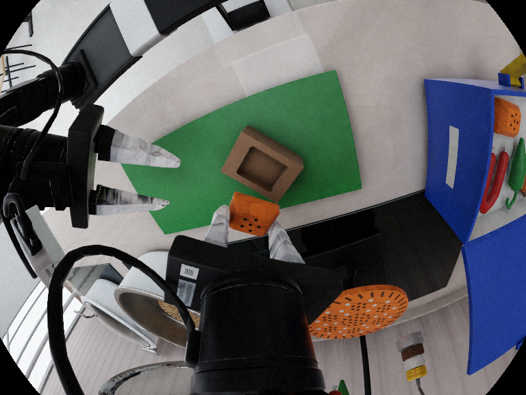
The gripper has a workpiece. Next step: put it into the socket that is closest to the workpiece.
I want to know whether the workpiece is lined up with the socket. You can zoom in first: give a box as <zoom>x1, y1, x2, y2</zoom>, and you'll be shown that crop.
<zoom>190, 120, 330, 260</zoom>
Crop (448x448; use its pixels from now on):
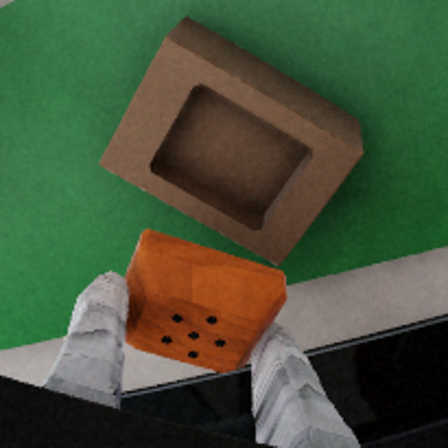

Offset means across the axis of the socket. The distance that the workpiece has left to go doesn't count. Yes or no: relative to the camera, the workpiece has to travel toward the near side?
Yes

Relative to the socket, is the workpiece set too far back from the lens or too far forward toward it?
Too far back from the lens, 26.4 mm.

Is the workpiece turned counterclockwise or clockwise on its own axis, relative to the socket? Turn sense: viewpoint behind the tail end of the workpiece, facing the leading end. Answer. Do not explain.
counterclockwise

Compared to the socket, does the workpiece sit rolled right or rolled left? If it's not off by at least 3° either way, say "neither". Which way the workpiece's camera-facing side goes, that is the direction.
left

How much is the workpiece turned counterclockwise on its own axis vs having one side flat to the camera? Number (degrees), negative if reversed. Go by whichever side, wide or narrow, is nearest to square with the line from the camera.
-17

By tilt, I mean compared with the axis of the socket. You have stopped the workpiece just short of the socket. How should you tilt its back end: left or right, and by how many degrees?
Left, 9°

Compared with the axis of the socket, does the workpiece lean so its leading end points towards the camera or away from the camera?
towards
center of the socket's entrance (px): (229, 160)
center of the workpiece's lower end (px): (196, 289)
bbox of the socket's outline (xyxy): [146, 80, 316, 233]
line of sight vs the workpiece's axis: 43°
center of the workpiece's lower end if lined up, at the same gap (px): (211, 214)
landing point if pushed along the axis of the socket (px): (215, 228)
